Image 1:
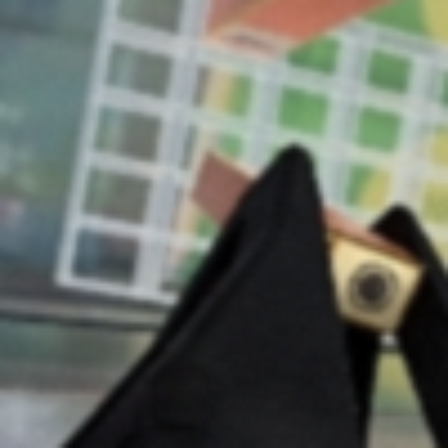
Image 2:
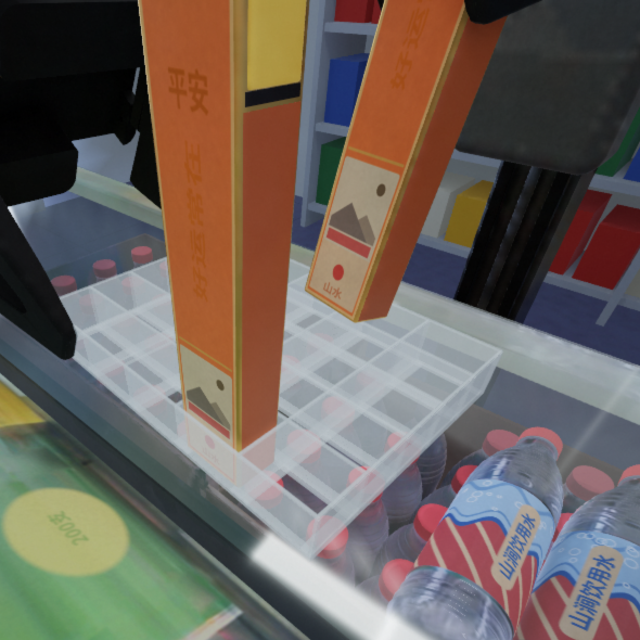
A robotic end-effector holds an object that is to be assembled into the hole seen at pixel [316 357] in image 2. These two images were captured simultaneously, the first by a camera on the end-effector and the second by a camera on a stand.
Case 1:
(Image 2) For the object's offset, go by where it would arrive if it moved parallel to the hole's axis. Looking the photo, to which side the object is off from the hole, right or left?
Right

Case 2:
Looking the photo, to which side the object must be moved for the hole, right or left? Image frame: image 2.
Left

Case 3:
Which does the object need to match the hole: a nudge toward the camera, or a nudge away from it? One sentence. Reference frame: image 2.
It needs a nudge toward the camera.

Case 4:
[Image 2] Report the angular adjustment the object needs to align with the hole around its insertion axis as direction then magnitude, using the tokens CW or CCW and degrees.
CCW 9

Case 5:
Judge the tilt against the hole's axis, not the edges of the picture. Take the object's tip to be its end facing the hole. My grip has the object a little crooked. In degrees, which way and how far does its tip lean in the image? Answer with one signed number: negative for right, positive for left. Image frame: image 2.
9°

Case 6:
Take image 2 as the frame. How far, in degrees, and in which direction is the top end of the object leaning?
9° to the right

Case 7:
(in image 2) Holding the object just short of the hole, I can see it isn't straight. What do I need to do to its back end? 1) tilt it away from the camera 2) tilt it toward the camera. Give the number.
2
